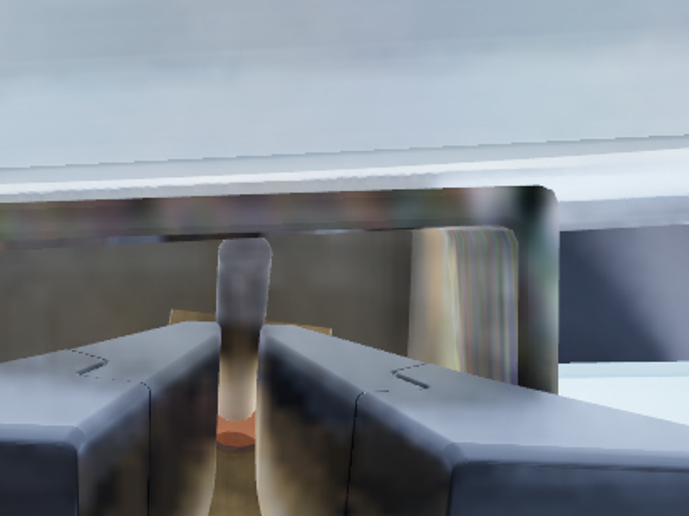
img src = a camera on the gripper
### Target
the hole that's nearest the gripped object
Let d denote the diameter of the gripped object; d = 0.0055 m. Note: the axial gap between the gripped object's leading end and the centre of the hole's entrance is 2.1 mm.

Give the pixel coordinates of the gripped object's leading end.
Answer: [234, 404]
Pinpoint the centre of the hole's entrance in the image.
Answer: [237, 407]
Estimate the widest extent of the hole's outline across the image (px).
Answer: 86
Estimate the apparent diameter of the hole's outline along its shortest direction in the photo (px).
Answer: 76
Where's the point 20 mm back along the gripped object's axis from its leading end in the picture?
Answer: [240, 318]
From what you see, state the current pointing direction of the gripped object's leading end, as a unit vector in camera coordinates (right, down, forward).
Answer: [0.02, 0.52, 0.85]
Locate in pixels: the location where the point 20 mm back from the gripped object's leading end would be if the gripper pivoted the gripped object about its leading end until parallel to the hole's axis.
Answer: [242, 327]
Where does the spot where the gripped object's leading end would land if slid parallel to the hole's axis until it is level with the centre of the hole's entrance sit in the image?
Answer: [233, 411]
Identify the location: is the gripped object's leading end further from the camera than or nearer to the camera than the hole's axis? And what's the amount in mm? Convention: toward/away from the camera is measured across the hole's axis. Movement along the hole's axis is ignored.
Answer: 0.6 mm nearer
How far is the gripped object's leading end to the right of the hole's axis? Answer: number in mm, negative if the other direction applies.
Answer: -0.4
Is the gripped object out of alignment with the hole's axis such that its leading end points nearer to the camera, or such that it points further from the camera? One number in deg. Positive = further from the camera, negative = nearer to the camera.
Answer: -4
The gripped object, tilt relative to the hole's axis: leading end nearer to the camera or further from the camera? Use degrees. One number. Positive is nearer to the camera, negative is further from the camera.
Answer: 4
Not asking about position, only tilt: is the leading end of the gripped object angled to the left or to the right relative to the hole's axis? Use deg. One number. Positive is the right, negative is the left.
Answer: 1
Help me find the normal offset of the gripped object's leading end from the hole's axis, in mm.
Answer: 0.7
